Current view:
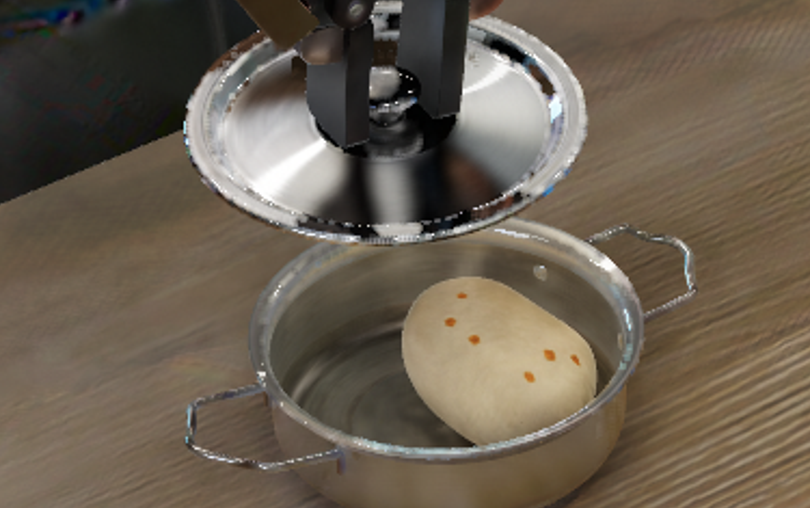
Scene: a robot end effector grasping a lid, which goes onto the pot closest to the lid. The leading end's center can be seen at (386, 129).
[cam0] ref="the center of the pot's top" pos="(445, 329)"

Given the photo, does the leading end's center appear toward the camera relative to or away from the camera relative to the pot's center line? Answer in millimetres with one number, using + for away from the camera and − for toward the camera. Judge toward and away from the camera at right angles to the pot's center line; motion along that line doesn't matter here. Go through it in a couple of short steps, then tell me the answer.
Leading end at (386, 129), pot at (445, 329)
Gap along the axis ≈ 54.8 mm
Pushed straight on, it lands at (394, 307)
Its miss has a component of 24.2 px away from the camera
Scale that way ≈ 2.46 px/mm
Offset = 24.2 / 2.46 = 9.8 mm
Final answer: 9.8

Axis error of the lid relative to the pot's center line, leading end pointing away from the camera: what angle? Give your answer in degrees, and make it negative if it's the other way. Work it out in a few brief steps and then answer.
If it were straight, the lid would be seen about 54° from end-on
It's seen about 53° from end-on
Its upper end leans 54 - 53 = 1° toward the camera, so its leading end points away from the camera
Final answer: 1

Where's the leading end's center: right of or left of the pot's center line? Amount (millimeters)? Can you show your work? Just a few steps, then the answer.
Leading end at (386, 129), pot at (445, 329)
Gap along the axis ≈ 54.8 mm
Pushed straight on, it lands at (394, 307)
Its miss has a component of 50.6 px left
Scale that way ≈ 4.02 px/mm
Offset = 50.6 / 4.02 = 12.6 mm
Final answer: 12.6 mm left

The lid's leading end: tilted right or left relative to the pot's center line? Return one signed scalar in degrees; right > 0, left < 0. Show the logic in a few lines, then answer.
Leading end at (386, 129)
10 mm back along its center line: (384, 96)
If it were straight, that would be at (384, 95)
The difference has a component of 0.4 px right
At about 4.11 px/mm, that's 0.4 / 4.11 = 0.1 mm
Its upper end leans asin(0.1 / 10) = 1° that way, so its leading end points left
Final answer: -1

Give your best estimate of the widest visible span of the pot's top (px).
398

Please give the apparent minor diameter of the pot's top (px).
243

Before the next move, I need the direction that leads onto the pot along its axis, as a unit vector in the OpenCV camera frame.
[0.03, 0.82, 0.58]

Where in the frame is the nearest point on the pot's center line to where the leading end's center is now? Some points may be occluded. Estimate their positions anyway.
(438, 150)
